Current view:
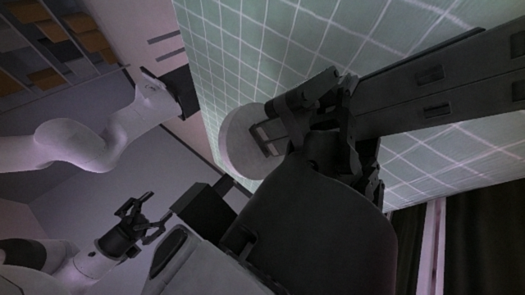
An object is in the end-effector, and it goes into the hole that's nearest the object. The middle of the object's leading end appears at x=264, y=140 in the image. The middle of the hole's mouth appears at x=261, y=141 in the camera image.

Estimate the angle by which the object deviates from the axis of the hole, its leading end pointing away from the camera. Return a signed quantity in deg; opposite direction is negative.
-5
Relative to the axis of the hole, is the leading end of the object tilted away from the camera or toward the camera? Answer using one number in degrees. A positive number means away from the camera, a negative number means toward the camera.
-5
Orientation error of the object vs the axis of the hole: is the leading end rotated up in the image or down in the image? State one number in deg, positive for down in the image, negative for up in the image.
11
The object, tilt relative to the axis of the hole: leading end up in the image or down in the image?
down
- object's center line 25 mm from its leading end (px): x=276, y=137
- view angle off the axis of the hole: 39°
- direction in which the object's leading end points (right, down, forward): [-0.69, 0.18, 0.70]
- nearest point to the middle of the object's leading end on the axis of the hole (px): x=265, y=141
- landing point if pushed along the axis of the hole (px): x=260, y=140
